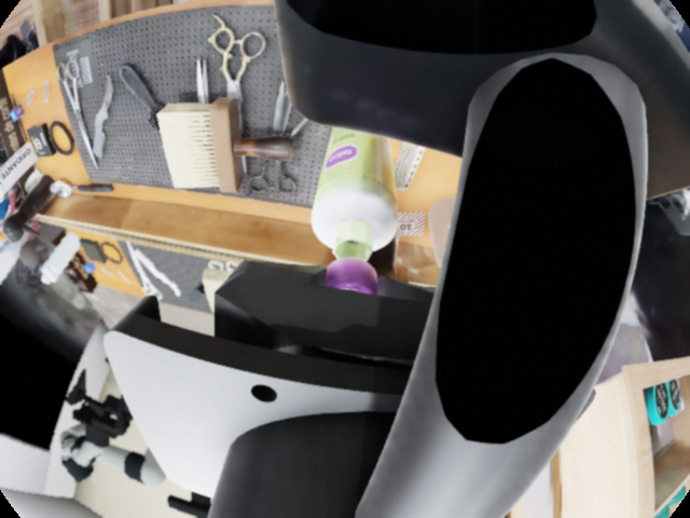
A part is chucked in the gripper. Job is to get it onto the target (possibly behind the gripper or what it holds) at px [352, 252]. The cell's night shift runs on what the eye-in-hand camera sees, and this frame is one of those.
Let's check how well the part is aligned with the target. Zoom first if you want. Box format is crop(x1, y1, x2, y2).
crop(270, 210, 380, 320)
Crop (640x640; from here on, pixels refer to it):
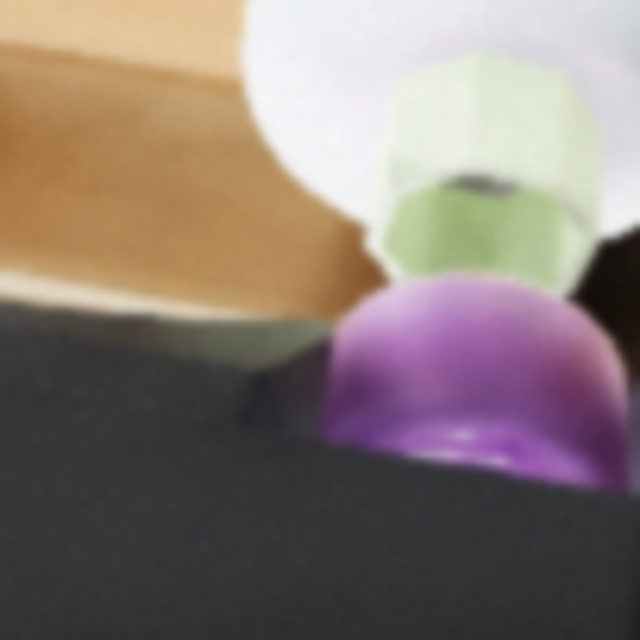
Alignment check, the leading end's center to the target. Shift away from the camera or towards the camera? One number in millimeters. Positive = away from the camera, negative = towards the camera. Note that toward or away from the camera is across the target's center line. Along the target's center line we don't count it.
0
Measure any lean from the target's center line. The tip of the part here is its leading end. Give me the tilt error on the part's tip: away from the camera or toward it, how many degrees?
Away from the camera, 7°
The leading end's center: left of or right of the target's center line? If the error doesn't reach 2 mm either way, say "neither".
neither
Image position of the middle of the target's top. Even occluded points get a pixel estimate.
(481, 243)
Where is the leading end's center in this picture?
(470, 381)
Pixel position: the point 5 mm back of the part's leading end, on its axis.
(468, 423)
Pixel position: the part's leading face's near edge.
(479, 267)
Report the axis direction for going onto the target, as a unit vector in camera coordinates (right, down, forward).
[0.07, -0.77, 0.64]
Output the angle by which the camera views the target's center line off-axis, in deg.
49°
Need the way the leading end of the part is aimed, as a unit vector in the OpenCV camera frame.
[0.06, -0.68, 0.73]
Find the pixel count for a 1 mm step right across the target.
10.6
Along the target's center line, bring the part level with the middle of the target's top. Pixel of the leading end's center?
(480, 246)
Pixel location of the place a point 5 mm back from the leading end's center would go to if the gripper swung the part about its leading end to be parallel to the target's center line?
(467, 427)
